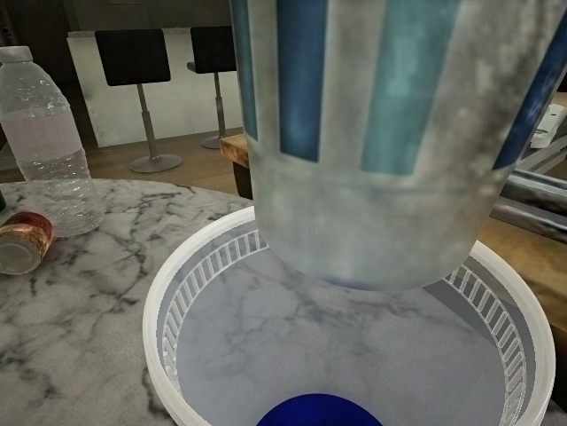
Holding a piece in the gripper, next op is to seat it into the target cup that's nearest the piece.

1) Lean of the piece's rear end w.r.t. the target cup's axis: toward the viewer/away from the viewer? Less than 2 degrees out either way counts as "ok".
ok

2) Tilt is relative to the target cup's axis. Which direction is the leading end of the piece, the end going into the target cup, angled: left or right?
left

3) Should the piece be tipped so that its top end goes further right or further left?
left

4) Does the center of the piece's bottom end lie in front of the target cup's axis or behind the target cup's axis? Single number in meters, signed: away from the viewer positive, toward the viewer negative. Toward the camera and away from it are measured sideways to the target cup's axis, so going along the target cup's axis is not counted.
+0.016

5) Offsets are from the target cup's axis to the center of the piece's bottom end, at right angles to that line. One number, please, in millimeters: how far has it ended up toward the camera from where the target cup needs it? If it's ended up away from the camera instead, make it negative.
-16 mm

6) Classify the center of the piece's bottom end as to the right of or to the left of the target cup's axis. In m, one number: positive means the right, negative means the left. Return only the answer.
+0.006

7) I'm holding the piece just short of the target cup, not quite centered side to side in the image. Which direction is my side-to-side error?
Rightward.
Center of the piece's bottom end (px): [355, 227]
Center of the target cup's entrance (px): [334, 275]
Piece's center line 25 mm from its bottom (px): [366, 158]
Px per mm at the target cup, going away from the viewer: 2.0
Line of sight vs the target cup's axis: 51 degrees

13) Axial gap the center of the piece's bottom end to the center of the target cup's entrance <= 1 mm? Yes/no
No
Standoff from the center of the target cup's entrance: 0.009 m
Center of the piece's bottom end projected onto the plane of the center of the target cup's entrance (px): [353, 248]
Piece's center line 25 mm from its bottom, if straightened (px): [361, 157]
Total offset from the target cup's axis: 0.017 m
